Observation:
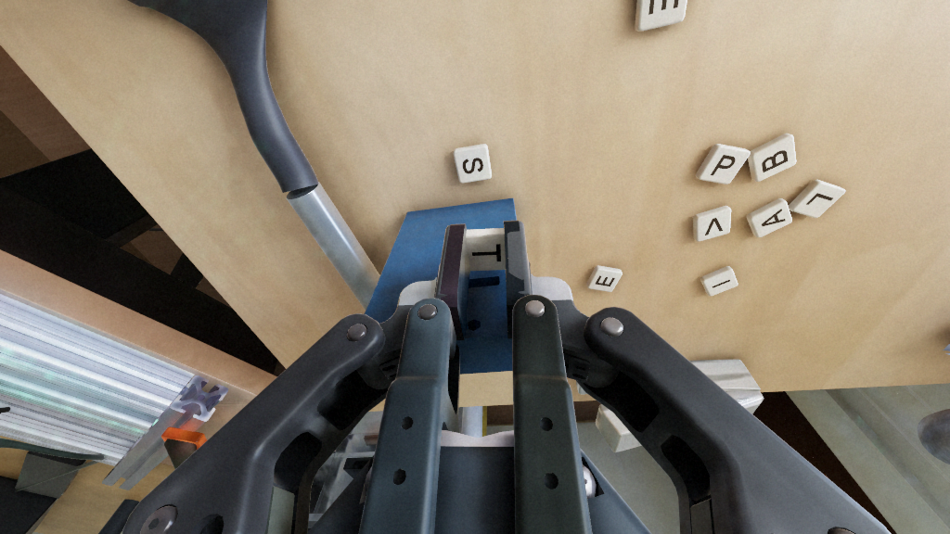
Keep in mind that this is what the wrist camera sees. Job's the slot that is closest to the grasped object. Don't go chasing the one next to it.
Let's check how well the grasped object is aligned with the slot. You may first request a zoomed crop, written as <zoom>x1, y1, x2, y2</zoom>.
<zoom>400, 200, 540, 340</zoom>
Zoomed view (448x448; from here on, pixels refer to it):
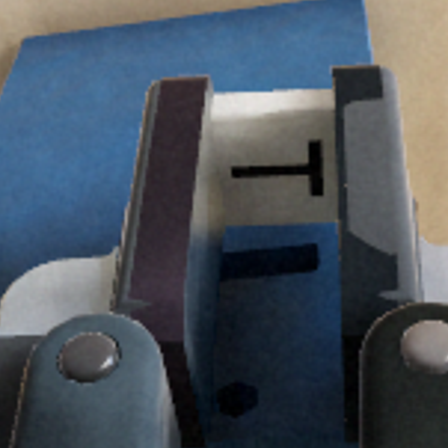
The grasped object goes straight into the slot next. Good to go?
Not yet. Swing the grasped object's back end 4° to the left and 6° further from the camera, pivoting on its leading end. Move the grasped object 6.3 mm to the left and 2.8 mm nearer to the camera. Then slide it straight in.
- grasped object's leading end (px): [281, 216]
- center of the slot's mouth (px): [241, 264]
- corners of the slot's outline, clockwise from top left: [168, 258], [318, 243], [319, 271], [164, 286]
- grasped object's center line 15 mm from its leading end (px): [274, 126]
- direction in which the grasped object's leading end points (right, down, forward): [0.08, 0.73, 0.68]
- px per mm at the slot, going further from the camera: 4.9
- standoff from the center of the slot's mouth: 4.5 mm
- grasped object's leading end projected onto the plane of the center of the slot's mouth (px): [285, 242]
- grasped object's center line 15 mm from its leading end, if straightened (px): [264, 120]
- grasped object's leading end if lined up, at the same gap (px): [236, 238]
